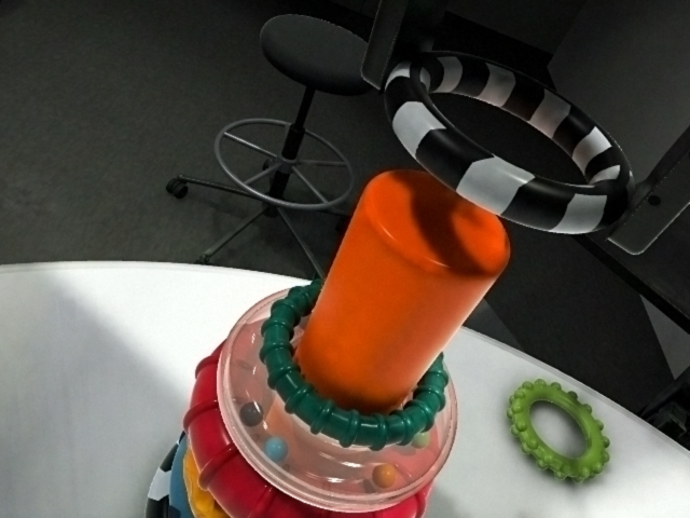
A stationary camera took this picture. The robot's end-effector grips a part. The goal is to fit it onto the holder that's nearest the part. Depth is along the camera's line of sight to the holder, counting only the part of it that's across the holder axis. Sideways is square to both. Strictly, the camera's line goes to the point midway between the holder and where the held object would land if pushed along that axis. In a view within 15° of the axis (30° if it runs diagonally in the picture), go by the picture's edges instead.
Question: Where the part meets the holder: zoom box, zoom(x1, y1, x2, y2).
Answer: zoom(320, 0, 680, 360)
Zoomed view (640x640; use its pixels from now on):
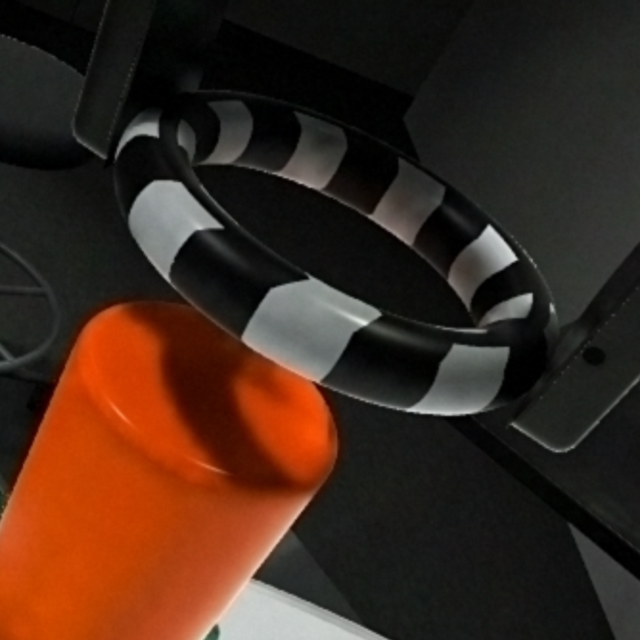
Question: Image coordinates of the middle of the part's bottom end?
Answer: (317, 271)
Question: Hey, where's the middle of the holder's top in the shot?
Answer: (216, 379)
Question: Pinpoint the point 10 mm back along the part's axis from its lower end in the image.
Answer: (357, 206)
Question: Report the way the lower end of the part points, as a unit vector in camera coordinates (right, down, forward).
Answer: [-0.33, 0.69, 0.64]
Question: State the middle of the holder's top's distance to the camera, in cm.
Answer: 14.7 cm
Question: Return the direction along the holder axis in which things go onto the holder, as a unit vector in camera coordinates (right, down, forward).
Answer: [-0.33, 0.70, 0.64]
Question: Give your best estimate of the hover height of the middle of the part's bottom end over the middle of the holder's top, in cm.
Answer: 1.9 cm
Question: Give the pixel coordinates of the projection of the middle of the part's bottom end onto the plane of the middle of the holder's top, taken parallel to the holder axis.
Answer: (249, 382)
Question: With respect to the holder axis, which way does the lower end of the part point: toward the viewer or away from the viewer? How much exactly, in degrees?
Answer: away, 0.2°
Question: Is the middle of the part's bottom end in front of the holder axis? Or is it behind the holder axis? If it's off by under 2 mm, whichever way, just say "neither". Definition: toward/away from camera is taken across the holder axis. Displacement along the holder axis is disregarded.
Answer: behind
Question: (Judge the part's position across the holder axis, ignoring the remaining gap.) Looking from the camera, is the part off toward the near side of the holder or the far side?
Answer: Far side
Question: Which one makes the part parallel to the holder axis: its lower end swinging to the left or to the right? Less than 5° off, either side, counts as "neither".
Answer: neither
